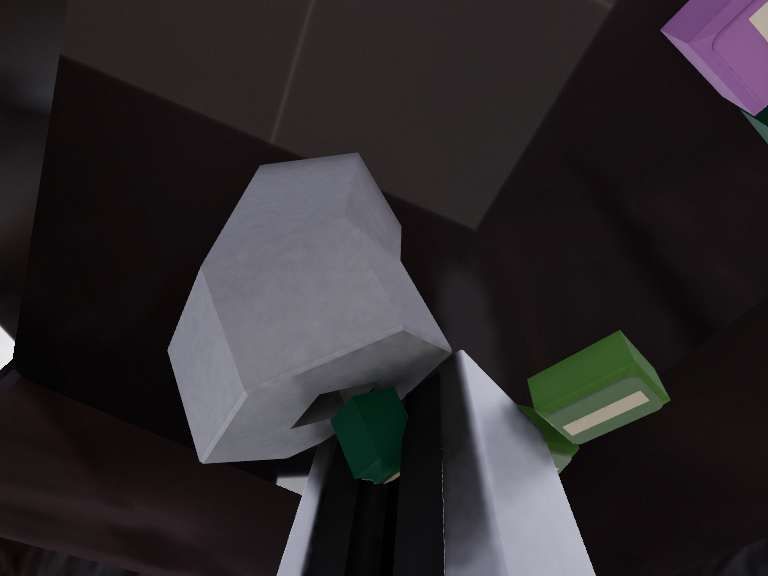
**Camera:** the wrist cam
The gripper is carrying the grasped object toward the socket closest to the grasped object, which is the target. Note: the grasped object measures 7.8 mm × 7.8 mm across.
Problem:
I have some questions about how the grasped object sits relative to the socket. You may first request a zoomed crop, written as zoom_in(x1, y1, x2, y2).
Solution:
zoom_in(240, 290, 510, 560)
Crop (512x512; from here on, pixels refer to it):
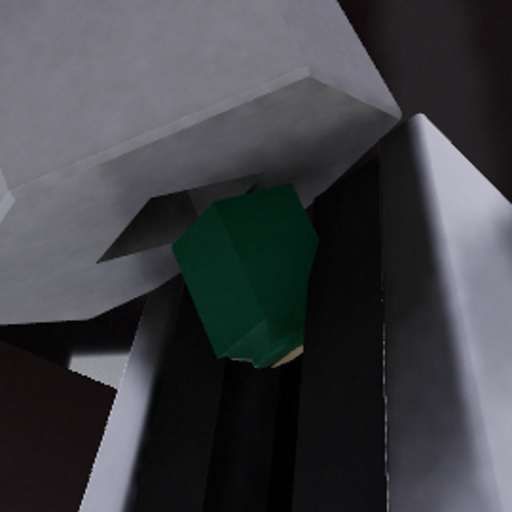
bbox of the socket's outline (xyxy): [95, 171, 266, 264]
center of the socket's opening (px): (180, 217)
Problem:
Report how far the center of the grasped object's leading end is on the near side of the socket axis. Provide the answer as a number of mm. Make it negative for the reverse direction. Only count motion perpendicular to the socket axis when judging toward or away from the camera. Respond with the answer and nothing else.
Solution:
-1.4
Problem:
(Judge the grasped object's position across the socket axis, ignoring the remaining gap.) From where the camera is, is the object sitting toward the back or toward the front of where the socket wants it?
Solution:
back
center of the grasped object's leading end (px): (231, 214)
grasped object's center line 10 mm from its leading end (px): (283, 331)
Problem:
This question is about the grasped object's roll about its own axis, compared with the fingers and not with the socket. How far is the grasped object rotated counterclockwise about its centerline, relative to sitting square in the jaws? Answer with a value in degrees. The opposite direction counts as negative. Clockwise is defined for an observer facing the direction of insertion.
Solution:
21
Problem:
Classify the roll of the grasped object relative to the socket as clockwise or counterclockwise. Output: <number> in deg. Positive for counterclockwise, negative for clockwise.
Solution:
0
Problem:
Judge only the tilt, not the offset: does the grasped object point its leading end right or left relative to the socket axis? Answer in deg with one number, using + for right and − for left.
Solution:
1
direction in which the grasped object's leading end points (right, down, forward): [-0.42, -0.79, 0.44]
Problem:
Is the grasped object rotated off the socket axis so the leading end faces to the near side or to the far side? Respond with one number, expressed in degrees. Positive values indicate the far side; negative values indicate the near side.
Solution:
0
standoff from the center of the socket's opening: 1.2 mm
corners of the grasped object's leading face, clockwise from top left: (213, 201), (291, 182), (246, 226), (171, 247)
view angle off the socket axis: 73°
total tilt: 1°
